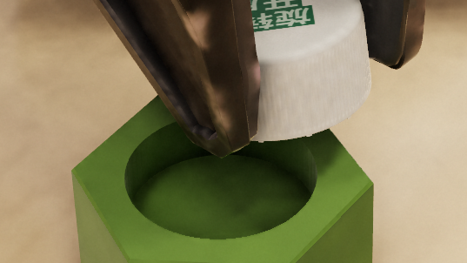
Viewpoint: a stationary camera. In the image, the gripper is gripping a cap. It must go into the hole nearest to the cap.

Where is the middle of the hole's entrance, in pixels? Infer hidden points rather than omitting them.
(220, 174)

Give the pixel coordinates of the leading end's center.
(279, 92)

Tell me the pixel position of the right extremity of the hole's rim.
(317, 171)

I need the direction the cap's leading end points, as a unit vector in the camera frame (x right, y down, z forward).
[0.17, 0.86, 0.49]

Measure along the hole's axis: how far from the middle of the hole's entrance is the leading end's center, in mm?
9.6 mm

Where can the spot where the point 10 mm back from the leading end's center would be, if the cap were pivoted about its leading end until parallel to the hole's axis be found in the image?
(278, 43)

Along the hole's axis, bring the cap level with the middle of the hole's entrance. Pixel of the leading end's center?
(280, 137)

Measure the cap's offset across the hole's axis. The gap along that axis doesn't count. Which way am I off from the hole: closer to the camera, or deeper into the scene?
Deeper into the scene.

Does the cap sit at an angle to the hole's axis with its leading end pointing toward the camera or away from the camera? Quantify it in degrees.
7.1° toward

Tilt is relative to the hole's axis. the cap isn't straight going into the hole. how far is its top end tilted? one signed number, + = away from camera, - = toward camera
+7.1°
